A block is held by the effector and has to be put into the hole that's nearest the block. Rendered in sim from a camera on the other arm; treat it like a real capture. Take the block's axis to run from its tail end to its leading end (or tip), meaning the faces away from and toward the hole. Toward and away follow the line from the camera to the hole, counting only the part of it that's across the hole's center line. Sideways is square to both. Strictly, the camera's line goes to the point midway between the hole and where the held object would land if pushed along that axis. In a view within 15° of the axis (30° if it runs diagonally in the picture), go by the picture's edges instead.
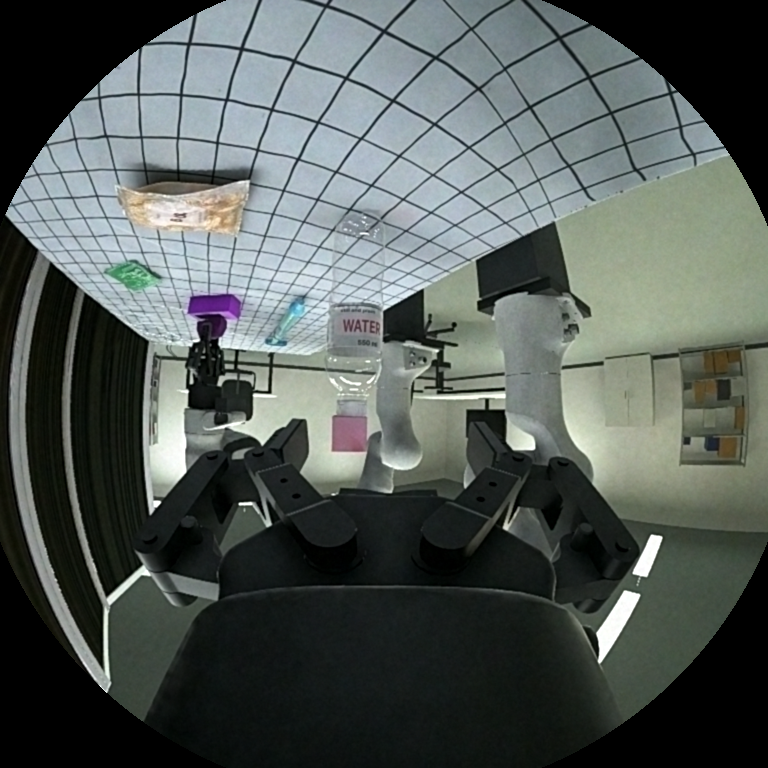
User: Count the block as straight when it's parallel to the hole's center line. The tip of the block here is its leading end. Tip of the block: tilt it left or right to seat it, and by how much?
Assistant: Right by 6°
